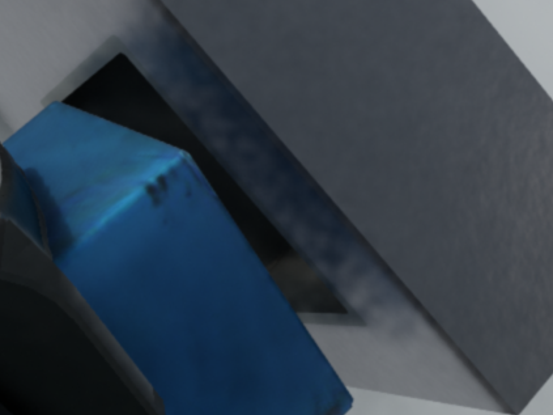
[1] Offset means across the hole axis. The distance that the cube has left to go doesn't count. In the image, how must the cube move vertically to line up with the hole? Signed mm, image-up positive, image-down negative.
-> +6 mm
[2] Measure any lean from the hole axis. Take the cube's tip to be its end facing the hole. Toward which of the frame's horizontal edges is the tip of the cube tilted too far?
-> Toward the bottom edge
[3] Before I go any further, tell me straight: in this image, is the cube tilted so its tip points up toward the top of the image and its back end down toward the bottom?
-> No
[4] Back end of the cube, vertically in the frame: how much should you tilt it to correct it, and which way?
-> 3°, down
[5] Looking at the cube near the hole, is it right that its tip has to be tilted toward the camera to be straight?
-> No
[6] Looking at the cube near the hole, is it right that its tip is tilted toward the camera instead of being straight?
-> Yes
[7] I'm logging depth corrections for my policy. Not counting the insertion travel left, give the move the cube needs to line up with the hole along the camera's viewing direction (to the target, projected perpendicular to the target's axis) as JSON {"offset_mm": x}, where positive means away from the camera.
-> {"offset_mm": 9}
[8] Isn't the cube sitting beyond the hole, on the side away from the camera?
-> No
